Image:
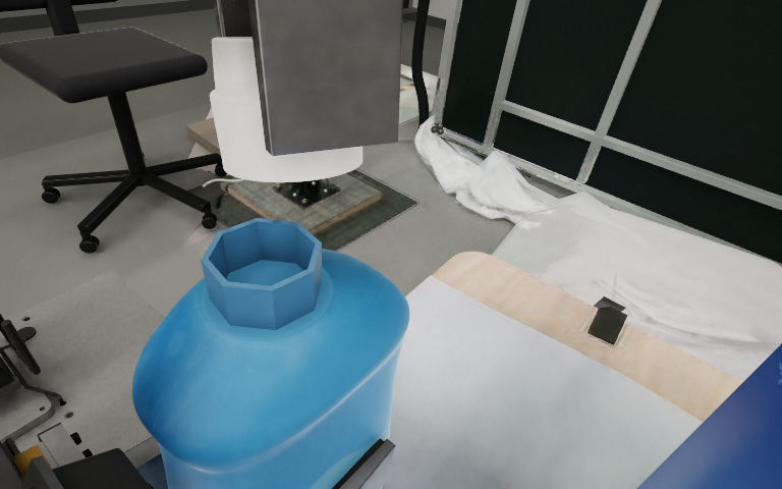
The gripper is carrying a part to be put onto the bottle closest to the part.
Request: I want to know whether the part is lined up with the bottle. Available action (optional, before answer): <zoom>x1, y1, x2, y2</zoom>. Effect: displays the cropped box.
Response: <zoom>160, 100, 430, 370</zoom>
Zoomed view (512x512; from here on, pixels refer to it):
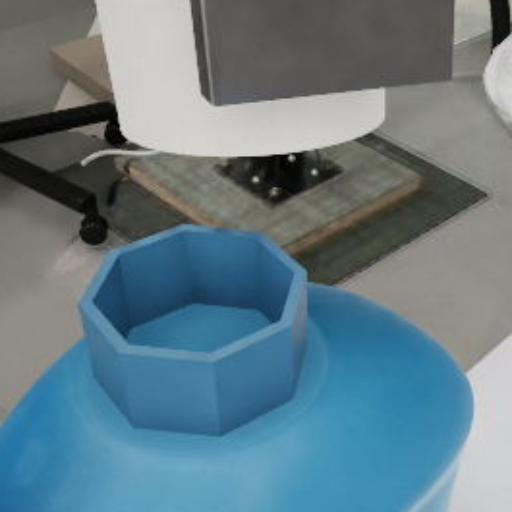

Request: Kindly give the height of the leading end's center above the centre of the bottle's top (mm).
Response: 15.8 mm

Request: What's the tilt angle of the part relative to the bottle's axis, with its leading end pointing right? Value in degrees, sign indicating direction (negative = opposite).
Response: 2

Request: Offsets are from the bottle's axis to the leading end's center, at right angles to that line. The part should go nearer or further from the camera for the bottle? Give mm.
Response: Nearer, 12.5 mm.

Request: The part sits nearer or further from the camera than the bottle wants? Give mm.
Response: Further, 12.5 mm.

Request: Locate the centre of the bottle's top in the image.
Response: (197, 286)

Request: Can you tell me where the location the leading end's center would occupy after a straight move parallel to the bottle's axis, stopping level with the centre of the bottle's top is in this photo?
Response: (260, 222)

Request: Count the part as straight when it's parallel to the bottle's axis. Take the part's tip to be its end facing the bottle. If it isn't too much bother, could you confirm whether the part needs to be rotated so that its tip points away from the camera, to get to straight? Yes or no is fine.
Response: Yes

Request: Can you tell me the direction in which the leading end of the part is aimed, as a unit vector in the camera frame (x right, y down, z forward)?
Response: [0.00, 0.90, 0.43]

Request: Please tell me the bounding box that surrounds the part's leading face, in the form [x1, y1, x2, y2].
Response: [120, 86, 385, 156]

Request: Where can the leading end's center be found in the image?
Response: (256, 116)
